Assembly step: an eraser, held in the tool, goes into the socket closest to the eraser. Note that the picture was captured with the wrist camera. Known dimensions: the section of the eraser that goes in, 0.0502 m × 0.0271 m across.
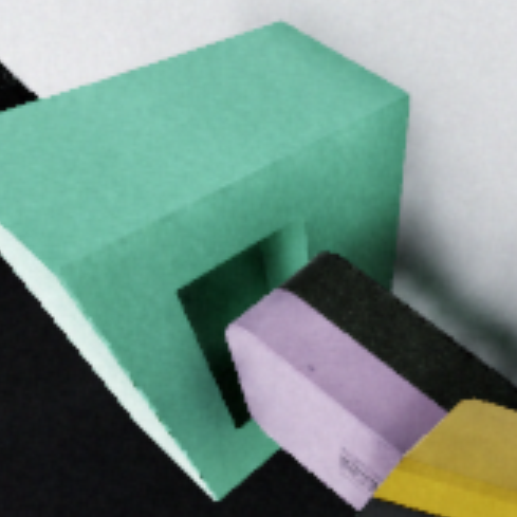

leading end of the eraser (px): [276, 338]
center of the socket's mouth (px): [265, 338]
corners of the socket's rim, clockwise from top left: [174, 289], [303, 214], [319, 366], [237, 430]
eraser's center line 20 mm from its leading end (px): [338, 388]
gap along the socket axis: 2.4 mm
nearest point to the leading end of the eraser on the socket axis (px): [272, 343]
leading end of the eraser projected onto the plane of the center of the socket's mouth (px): [269, 333]

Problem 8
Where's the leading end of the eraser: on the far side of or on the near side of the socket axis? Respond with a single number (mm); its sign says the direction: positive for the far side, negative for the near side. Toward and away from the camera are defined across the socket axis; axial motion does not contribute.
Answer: 0.0

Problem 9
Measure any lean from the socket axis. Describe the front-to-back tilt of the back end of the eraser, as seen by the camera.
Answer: Leaning away from the camera

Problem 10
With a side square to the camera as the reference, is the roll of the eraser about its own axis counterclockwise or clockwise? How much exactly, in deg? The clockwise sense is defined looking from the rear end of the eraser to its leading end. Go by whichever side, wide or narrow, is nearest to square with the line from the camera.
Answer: 23.7 deg clockwise

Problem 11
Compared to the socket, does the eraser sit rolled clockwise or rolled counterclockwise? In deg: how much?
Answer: 0.7 deg counterclockwise
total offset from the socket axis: 1.6 mm
